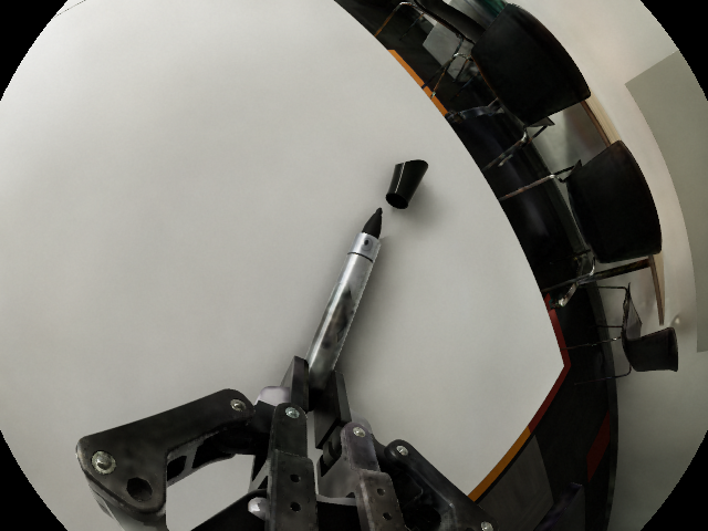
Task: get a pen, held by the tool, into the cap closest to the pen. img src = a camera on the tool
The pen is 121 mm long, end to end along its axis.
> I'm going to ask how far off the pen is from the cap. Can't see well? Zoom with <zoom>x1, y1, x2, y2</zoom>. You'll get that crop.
<zoom>310, 170, 430, 290</zoom>
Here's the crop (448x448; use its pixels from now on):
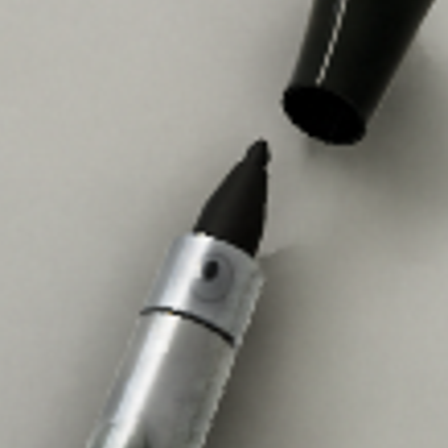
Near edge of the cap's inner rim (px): (335,93)

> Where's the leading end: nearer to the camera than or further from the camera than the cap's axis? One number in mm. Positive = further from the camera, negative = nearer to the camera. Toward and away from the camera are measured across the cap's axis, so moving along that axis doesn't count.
-1.7
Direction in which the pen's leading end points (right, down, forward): [0.35, -0.88, 0.33]
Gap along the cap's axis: 11.2 mm
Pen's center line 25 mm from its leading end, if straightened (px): (200,263)
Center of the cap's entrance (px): (323,114)

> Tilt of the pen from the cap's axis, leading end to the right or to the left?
Left

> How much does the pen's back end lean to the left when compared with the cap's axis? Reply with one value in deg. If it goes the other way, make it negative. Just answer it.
-5
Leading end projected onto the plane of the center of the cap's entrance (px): (289,90)
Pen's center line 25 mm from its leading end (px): (213,269)

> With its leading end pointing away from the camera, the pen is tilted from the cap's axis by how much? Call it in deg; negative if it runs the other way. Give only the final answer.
0
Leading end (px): (264,139)
